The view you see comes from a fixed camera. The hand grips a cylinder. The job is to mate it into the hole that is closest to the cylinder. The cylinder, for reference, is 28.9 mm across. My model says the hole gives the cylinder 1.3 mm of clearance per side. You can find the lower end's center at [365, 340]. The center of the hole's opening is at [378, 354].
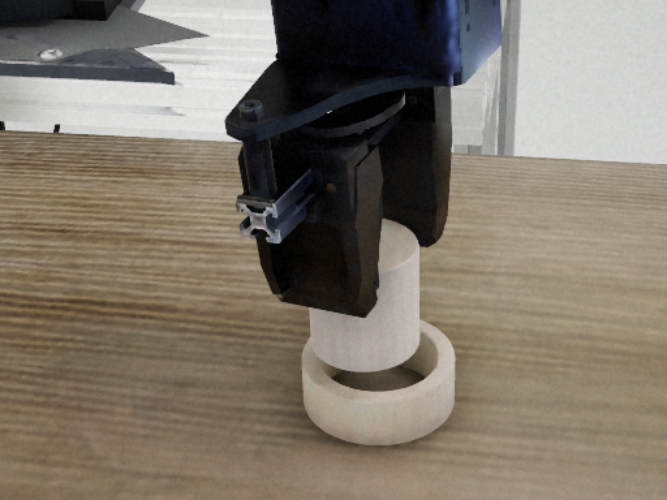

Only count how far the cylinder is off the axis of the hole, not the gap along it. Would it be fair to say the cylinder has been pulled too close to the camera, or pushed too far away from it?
pushed
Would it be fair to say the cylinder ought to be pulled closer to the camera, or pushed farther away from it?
pulled
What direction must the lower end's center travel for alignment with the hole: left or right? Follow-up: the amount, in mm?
3 mm right
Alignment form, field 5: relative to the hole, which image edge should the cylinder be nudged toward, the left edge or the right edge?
Right edge
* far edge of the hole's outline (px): [377, 320]
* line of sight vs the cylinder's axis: 55.0°
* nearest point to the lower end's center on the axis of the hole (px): [378, 342]
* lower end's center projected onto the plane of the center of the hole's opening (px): [365, 352]
